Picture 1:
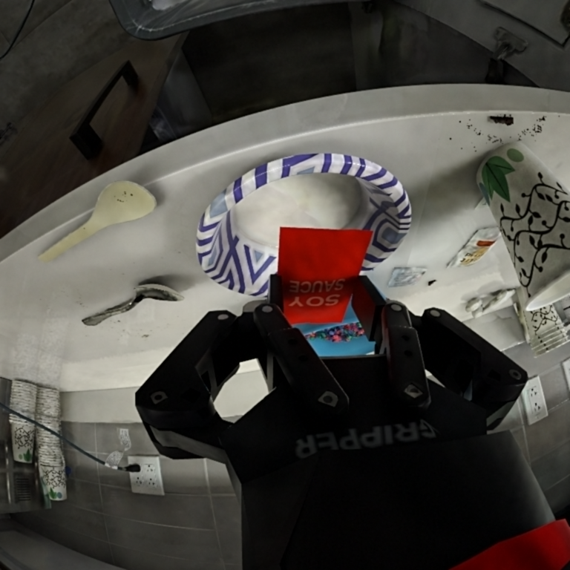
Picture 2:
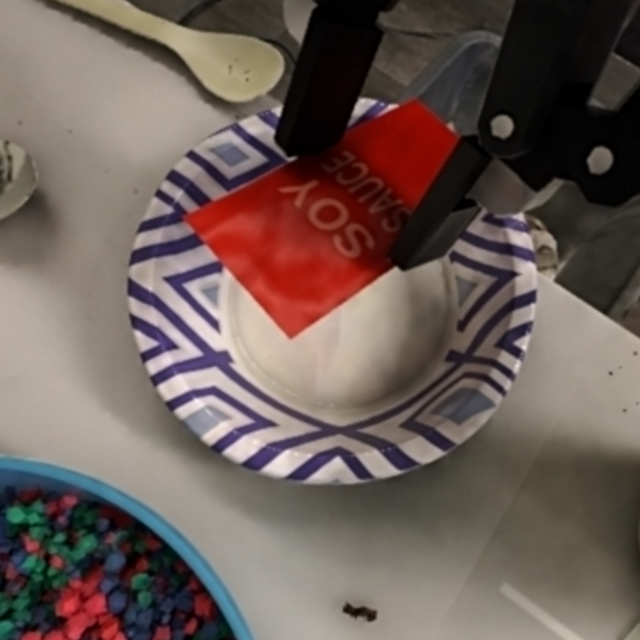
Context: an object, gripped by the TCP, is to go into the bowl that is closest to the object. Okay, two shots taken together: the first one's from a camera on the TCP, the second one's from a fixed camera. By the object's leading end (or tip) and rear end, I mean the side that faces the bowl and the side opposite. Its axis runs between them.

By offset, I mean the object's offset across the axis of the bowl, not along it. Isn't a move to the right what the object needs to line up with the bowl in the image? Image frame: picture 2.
No
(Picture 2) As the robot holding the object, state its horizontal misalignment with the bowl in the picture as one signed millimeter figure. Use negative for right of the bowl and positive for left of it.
-7 mm
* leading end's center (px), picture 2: [359, 203]
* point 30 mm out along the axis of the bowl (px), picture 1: [317, 286]
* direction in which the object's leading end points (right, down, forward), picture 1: [-0.04, -0.78, 0.63]
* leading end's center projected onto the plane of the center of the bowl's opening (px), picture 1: [306, 237]
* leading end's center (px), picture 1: [316, 284]
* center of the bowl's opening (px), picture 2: [340, 270]
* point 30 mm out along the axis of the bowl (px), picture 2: [336, 239]
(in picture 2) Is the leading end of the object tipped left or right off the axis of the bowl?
left
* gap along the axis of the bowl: 34 mm
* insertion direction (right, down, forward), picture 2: [-0.05, 0.23, 0.97]
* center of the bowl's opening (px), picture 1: [308, 247]
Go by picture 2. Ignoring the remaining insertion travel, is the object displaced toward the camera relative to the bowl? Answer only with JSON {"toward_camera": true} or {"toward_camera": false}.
{"toward_camera": false}
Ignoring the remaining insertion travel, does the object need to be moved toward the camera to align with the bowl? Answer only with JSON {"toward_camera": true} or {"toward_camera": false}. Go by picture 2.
{"toward_camera": true}
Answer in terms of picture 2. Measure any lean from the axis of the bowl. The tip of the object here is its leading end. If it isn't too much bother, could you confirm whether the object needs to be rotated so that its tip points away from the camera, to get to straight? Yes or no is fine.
Yes
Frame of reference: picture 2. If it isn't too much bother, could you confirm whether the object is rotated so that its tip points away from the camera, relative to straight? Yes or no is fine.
No
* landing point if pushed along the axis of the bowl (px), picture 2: [358, 246]
